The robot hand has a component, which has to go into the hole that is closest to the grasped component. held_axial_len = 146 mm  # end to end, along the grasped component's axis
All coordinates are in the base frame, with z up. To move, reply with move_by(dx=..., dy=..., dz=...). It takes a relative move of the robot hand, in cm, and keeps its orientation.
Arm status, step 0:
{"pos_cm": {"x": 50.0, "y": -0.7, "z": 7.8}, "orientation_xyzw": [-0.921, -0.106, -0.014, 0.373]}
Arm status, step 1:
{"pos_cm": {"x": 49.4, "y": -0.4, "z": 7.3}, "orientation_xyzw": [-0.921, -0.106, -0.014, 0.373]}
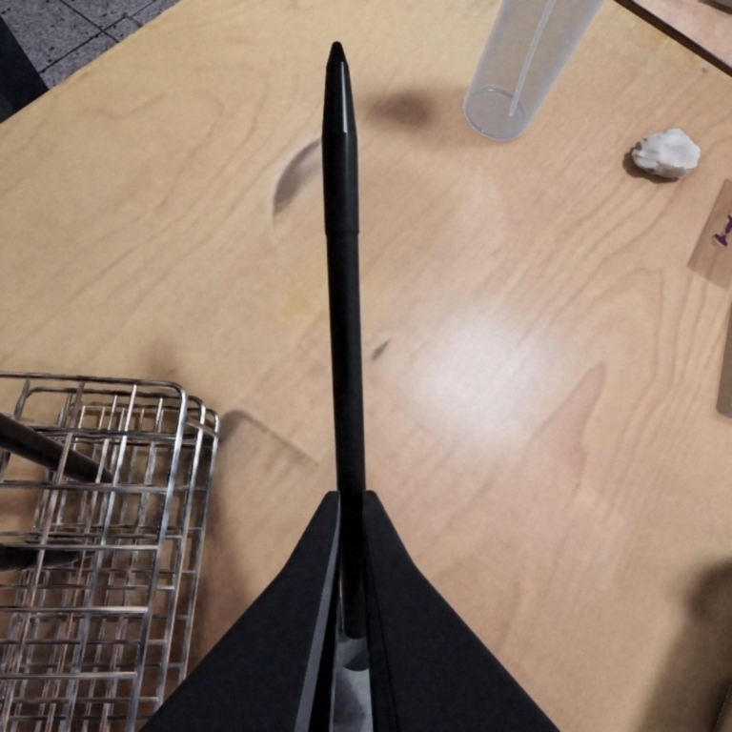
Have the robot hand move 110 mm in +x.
move_by(dx=11.0, dy=0.0, dz=0.0)
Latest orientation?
[-0.921, -0.106, -0.014, 0.373]
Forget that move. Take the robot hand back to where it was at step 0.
move_by(dx=0.6, dy=-0.3, dz=0.5)
